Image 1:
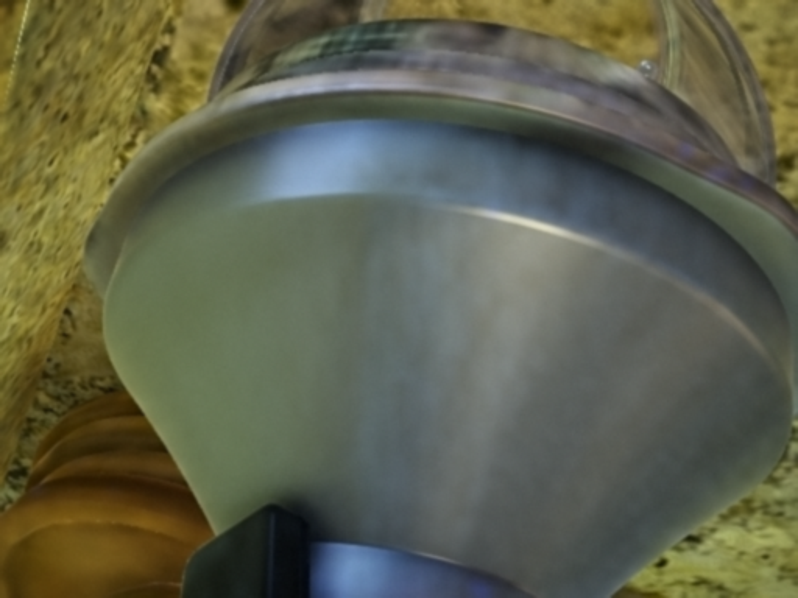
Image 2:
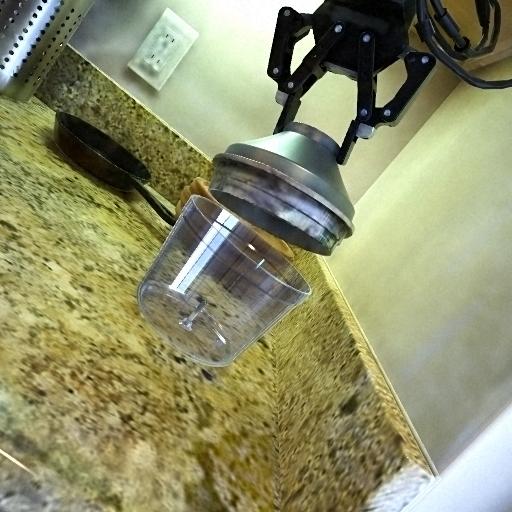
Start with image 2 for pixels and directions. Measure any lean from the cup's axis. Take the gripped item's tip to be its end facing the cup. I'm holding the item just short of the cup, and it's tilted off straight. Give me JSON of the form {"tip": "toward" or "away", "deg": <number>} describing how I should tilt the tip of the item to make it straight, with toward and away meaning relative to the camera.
{"tip": "away", "deg": 14.7}

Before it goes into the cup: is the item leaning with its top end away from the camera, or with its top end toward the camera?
away

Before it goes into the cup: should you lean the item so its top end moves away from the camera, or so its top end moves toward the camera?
toward

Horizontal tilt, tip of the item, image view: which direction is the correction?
Left

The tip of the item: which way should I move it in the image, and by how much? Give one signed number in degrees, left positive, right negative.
11.1°

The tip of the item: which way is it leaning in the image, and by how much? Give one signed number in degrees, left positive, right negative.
-11.1°
